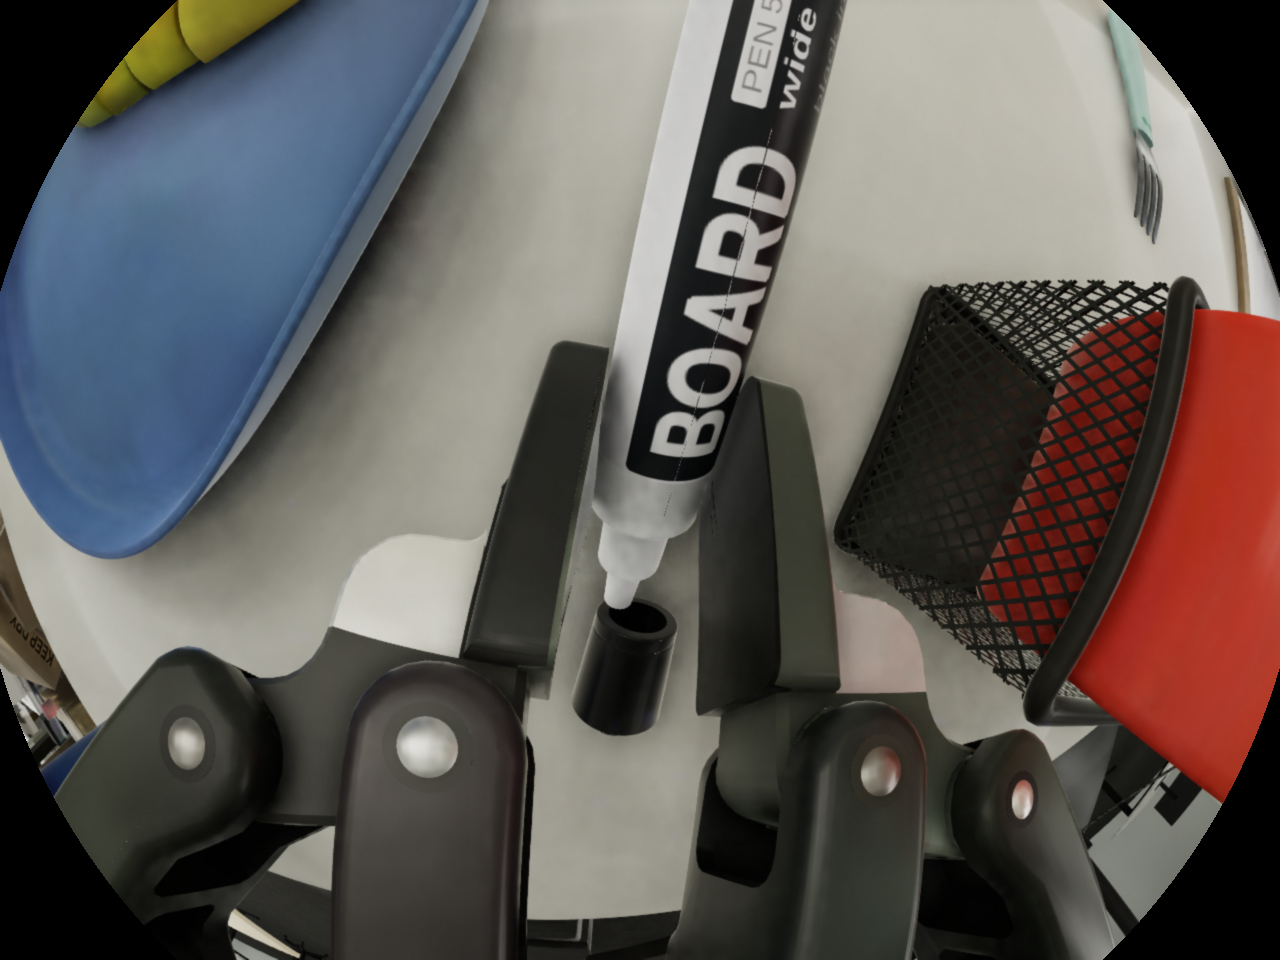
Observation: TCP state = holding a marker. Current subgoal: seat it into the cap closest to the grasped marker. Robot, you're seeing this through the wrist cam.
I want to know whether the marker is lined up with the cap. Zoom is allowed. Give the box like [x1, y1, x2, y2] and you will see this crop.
[500, 420, 750, 670]
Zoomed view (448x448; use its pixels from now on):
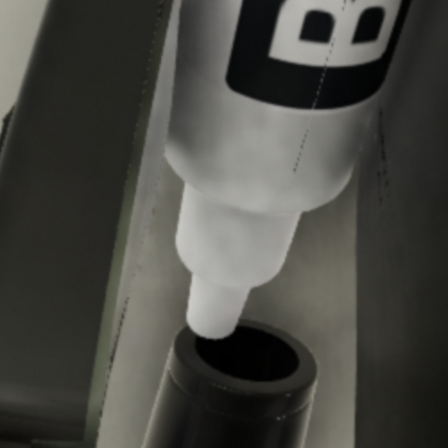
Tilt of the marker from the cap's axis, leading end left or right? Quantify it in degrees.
Left, 2 degrees
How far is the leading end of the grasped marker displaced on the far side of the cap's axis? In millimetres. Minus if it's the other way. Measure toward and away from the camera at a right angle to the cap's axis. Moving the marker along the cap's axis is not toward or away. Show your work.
Leading end at [210, 324], cap at [247, 352]
Gap along the axis ≈ 1.3 mm
Pushed straight in, it lands at [207, 335]
Its miss has a component of 7.6 px away from the camera
Scale that way ≈ 4.72 px/mm
Offset = 7.6 / 4.72 = 1.6 mm
So: 1.6
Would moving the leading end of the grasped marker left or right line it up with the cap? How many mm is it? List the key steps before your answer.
Leading end at [210, 324], cap at [247, 352]
Gap along the axis ≈ 1.3 mm
Pushed straight in, it lands at [207, 335]
Its miss has a component of 42.0 px left
Scale that way ≈ 9.63 px/mm
Offset = 42.0 / 9.63 = 4.4 mm
So: Right, 4.4 mm
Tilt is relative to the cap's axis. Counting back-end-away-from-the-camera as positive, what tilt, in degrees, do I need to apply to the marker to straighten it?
22 degrees
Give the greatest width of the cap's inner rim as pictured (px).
106 px
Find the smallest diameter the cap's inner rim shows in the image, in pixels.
52 px
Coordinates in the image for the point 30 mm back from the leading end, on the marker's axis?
[270, 93]
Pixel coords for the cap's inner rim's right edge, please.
[299, 363]
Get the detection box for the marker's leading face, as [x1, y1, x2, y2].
[185, 305, 234, 344]
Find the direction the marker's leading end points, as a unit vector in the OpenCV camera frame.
[-0.19, 0.79, 0.58]
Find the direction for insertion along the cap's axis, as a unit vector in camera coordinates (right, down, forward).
[-0.21, 0.95, 0.23]
